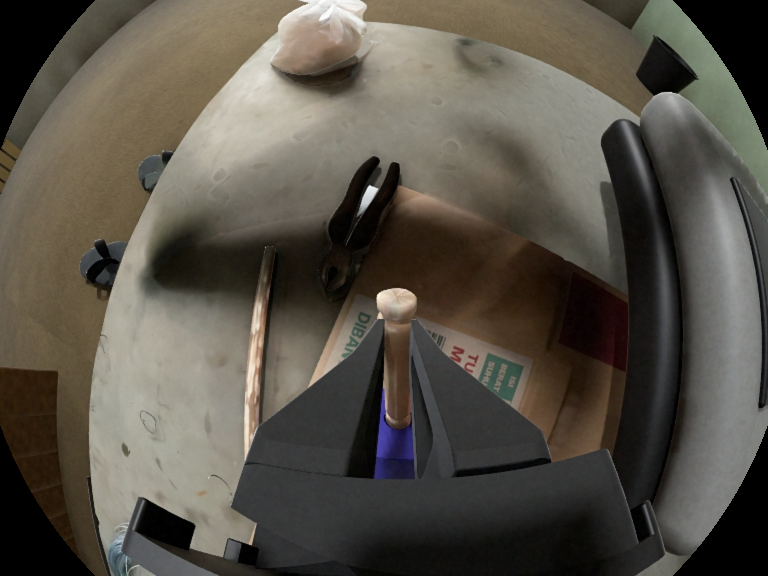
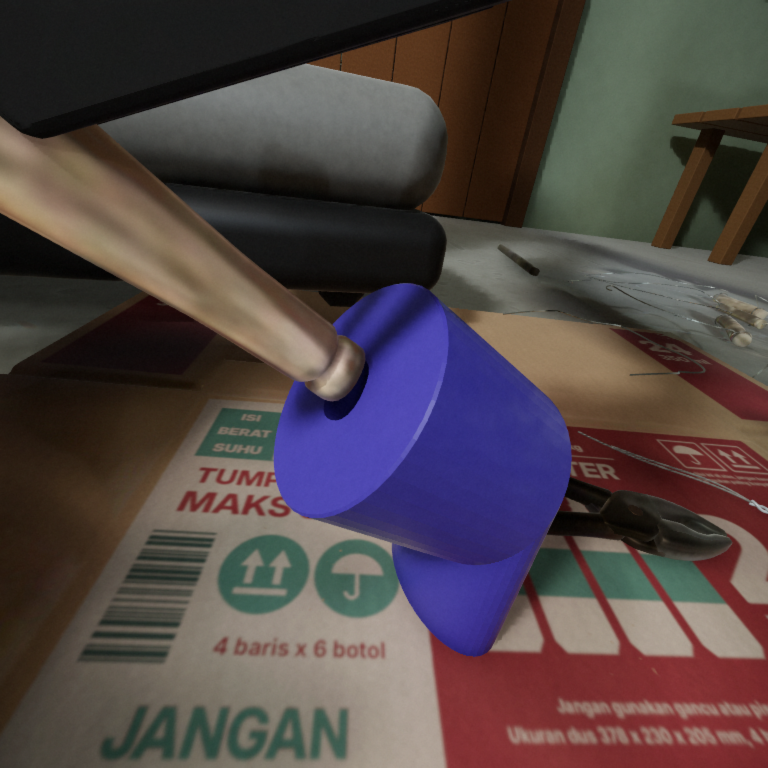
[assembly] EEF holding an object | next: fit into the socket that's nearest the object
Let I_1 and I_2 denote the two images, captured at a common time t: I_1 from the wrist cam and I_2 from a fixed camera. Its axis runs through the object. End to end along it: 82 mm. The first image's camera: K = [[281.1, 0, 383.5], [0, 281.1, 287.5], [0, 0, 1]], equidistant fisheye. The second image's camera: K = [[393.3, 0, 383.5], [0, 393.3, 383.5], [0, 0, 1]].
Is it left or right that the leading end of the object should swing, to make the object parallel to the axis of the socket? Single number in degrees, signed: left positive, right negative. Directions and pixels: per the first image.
6
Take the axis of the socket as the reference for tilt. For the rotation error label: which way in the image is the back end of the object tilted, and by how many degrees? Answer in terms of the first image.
Left, 6°
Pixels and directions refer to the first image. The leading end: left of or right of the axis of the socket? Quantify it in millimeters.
Right, 0.7 mm
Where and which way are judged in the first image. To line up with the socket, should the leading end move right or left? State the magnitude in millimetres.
Left, 0.7 mm
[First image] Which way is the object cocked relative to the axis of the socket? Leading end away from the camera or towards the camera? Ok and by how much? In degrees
Away, 6°
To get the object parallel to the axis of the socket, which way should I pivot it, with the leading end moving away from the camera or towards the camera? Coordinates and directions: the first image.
Towards
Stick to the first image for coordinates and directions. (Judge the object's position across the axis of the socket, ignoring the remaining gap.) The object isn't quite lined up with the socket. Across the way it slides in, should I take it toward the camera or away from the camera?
away
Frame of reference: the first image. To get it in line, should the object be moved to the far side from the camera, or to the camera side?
To the far side from the camera, 2.7 mm.
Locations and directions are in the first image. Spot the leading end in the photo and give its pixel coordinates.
(398, 419)
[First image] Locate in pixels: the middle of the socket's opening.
(396, 419)
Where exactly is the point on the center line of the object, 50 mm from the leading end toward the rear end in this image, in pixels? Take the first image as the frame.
(397, 356)
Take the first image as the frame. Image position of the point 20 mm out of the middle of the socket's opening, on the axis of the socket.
(400, 396)
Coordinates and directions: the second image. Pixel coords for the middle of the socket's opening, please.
(345, 388)
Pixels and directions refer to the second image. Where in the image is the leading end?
(342, 373)
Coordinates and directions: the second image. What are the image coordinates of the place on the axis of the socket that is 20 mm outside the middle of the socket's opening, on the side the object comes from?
(273, 347)
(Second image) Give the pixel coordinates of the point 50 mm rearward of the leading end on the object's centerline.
(120, 217)
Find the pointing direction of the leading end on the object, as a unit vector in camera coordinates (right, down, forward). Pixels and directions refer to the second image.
[0.59, 0.45, 0.67]
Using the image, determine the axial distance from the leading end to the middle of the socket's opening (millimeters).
3.0 mm
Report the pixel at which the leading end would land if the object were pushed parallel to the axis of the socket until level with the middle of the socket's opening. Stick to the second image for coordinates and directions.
(352, 379)
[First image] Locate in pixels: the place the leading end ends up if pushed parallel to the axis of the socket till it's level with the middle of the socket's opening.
(397, 422)
